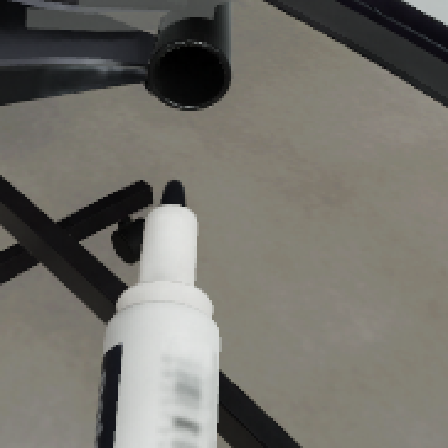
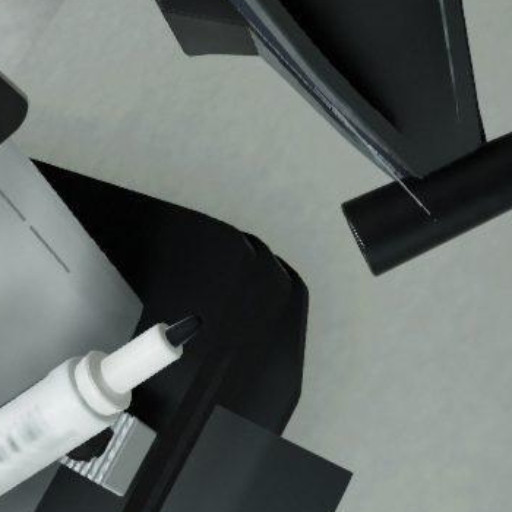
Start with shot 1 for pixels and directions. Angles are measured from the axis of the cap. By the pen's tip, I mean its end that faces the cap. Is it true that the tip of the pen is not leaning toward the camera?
No

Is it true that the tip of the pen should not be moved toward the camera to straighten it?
Yes

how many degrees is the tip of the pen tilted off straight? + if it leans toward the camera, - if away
+15°

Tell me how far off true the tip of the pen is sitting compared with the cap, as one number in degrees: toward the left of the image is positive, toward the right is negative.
2°

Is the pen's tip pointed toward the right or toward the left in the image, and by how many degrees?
Toward the left, 2°

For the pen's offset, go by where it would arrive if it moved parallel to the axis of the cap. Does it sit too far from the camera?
Yes.

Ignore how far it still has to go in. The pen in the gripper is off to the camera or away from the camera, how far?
Away from the camera, 1.6 mm.
